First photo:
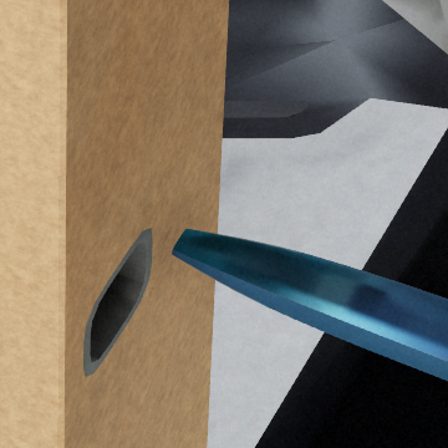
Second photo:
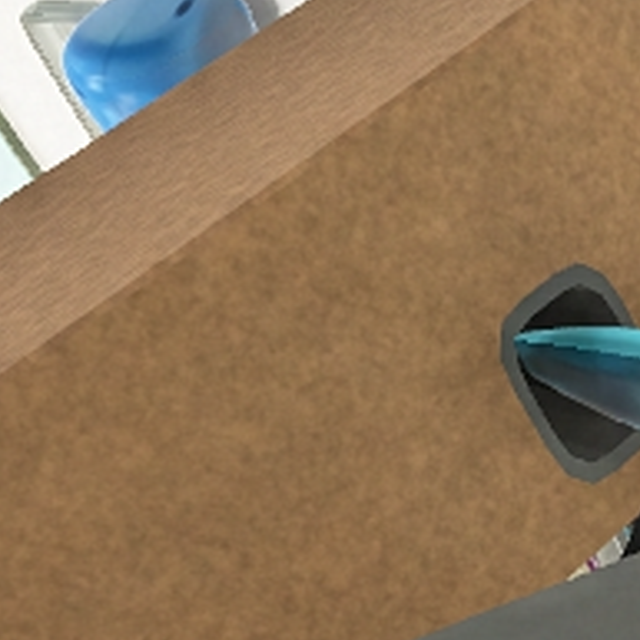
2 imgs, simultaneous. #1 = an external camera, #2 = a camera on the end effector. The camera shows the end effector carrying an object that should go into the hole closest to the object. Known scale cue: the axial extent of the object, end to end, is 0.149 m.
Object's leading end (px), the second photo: (528, 355)
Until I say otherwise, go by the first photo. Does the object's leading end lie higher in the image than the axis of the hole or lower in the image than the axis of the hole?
Higher
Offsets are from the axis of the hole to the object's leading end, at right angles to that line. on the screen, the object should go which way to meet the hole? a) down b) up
a
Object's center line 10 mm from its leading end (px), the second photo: (611, 374)
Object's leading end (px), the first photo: (179, 241)
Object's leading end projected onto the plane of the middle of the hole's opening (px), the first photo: (145, 229)
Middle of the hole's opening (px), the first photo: (118, 302)
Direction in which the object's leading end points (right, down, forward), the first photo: [-0.90, -0.33, 0.31]
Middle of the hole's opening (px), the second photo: (585, 374)
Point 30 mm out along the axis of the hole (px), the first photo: (394, 404)
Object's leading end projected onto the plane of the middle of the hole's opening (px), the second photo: (499, 349)
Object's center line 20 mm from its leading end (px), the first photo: (363, 308)
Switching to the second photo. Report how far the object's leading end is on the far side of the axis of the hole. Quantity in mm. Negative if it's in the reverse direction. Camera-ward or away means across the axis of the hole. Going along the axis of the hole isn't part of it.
-7.7
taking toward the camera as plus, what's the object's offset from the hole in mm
+7.7 mm
